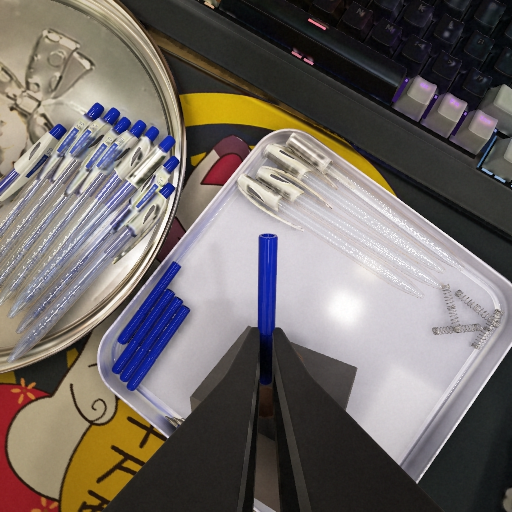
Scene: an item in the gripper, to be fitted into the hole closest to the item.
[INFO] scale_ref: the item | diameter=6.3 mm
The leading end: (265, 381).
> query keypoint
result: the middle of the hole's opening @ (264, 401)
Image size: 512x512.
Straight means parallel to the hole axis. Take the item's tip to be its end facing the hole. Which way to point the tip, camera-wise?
Away from the camera.
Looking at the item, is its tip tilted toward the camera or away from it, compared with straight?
toward
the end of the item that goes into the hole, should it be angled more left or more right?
left
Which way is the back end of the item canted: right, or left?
It's canted left.
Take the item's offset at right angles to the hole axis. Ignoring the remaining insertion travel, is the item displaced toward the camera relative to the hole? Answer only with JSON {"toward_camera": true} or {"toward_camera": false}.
{"toward_camera": false}
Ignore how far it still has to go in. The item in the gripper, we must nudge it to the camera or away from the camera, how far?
To the camera, 3 mm.
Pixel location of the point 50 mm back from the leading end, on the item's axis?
(267, 253)
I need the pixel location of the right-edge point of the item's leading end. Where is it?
(273, 381)
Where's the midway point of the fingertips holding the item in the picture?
(265, 340)
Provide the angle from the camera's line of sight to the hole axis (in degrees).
35 deg
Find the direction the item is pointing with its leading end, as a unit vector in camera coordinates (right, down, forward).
[-0.01, 0.95, 0.32]
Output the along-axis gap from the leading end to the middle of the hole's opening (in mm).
8 mm
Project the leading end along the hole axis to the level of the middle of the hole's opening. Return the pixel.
(264, 395)
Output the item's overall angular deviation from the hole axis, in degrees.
10 deg
